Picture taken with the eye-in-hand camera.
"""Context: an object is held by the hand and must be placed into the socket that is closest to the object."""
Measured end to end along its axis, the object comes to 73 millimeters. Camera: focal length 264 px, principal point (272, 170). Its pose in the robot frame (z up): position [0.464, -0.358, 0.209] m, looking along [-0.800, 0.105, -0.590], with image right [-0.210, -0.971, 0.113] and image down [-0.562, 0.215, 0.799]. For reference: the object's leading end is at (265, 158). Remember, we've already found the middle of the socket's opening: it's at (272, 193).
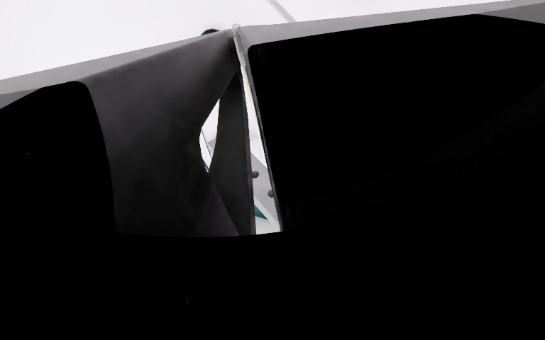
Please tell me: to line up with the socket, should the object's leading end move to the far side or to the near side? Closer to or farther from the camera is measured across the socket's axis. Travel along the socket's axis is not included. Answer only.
far side

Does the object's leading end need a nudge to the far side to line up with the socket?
yes
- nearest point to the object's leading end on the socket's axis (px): (264, 154)
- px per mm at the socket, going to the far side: 1.3

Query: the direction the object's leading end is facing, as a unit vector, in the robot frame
[-0.99, 0.11, -0.12]

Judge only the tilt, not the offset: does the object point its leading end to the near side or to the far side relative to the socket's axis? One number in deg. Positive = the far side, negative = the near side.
7.0

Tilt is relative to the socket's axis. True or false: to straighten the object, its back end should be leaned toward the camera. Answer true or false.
false
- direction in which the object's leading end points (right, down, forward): [0.09, 0.48, 0.87]

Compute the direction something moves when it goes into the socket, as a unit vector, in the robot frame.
[-0.99, 0.11, 0.00]
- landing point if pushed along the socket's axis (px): (273, 196)
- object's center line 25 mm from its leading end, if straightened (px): (258, 124)
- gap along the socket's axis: 40.2 mm

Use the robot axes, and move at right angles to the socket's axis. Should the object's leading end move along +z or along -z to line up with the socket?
-z
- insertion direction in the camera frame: [0.10, 0.58, 0.81]
